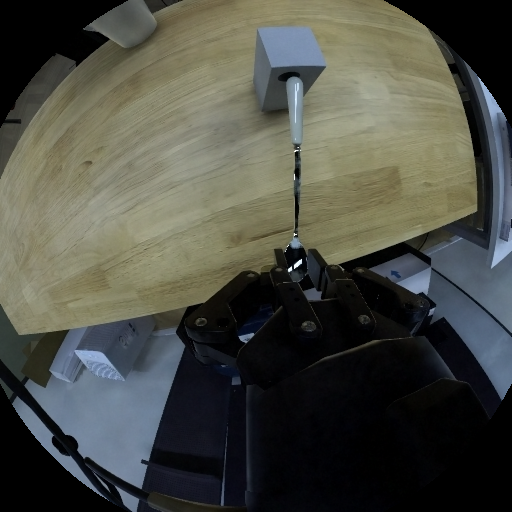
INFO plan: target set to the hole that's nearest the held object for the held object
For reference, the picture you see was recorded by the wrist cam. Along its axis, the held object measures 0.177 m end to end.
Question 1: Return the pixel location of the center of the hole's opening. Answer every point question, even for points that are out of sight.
[288, 76]

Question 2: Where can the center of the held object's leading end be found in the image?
[294, 77]

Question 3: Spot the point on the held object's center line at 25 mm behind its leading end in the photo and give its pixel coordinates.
[295, 102]

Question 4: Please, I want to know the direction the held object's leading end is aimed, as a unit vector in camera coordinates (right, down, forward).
[-0.02, -0.92, -0.40]

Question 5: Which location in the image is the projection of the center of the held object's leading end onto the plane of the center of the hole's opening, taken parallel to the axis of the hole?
[293, 74]

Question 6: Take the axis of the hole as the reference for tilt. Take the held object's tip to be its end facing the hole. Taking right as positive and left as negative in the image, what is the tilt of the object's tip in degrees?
11°

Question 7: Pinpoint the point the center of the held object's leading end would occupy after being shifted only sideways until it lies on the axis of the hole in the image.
[289, 79]
